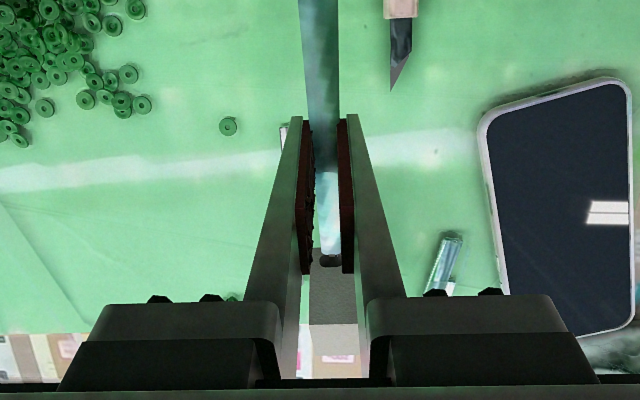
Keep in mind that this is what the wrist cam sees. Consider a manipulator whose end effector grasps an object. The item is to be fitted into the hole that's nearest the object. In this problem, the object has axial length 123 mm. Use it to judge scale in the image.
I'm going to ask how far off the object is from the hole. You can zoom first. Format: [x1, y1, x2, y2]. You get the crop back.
[280, 200, 390, 310]
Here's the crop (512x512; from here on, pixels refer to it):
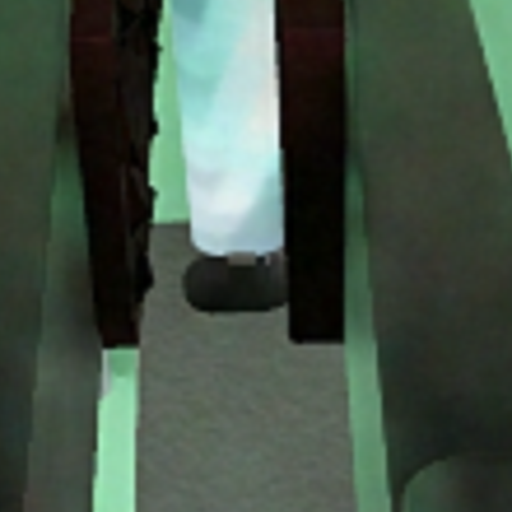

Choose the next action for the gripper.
Shift the object 3 mm away from the camera. Then push it straight in.
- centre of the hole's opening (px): (238, 282)
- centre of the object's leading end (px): (240, 237)
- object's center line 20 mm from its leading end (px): (233, 121)
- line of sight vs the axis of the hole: 28°
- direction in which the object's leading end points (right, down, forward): [0.05, 0.60, 0.80]
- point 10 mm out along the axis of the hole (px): (234, 233)
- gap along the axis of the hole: 14 mm
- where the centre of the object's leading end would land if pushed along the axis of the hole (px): (244, 306)
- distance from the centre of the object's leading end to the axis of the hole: 3 mm
